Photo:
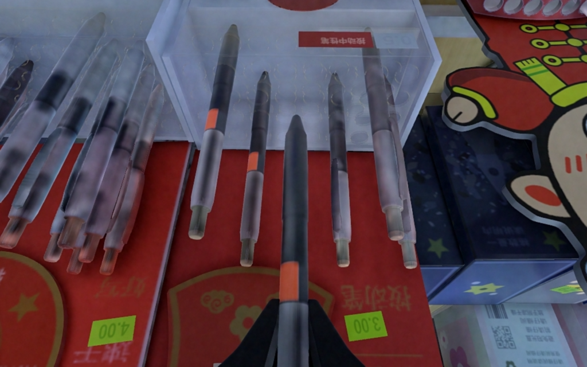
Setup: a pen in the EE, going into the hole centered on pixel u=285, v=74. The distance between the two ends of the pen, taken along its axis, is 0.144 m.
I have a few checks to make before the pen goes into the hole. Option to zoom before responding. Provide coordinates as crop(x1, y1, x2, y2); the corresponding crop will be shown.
crop(220, 20, 390, 190)
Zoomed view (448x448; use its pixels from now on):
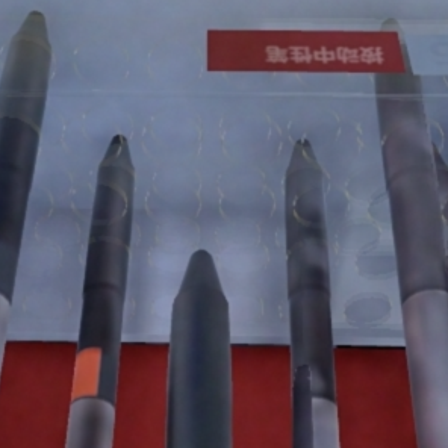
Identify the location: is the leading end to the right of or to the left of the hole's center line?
Right
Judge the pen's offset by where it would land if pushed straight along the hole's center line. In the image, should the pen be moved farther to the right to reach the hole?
No
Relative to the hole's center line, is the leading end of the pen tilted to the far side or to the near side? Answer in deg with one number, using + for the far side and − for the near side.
0
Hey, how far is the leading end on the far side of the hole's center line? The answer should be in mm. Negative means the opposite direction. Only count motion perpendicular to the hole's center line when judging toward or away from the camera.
-3
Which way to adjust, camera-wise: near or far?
Far.
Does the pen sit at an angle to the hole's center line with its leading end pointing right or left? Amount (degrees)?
0°
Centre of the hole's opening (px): (171, 143)
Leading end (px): (201, 253)
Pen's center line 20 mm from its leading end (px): (200, 335)
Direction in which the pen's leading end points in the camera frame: [0.02, -0.83, 0.56]
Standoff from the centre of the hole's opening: 37 mm
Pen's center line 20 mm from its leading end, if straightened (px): (200, 335)
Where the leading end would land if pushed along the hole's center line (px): (202, 131)
